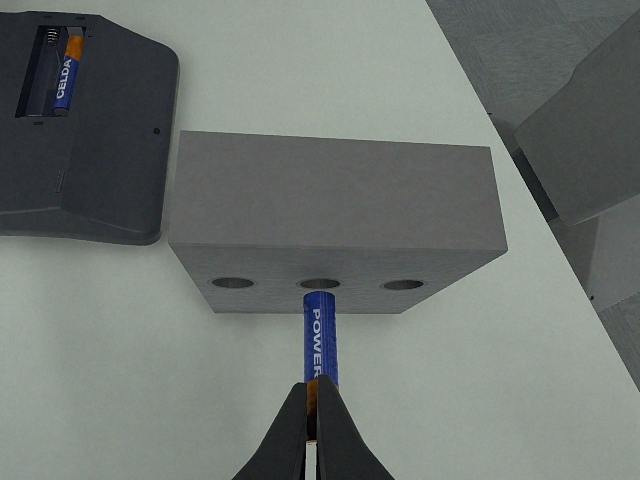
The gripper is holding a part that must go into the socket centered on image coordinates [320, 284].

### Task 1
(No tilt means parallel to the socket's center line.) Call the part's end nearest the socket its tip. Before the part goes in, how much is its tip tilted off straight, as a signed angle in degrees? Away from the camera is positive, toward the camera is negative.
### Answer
+11°

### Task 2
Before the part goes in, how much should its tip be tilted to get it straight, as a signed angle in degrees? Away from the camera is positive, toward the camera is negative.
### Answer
-11°
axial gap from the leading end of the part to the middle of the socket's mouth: 7.3 mm
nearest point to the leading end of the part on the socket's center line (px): (320,304)
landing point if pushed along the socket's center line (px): (318,273)
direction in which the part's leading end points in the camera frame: [-0.02, -0.86, 0.51]

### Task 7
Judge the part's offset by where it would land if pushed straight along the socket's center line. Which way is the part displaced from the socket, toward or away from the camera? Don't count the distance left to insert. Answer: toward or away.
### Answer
toward

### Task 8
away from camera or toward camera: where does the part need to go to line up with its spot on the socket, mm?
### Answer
away from camera, 14.7 mm
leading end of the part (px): (319,295)

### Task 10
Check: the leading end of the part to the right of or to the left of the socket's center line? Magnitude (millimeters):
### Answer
left, 0.5 mm
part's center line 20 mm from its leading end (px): (320,357)
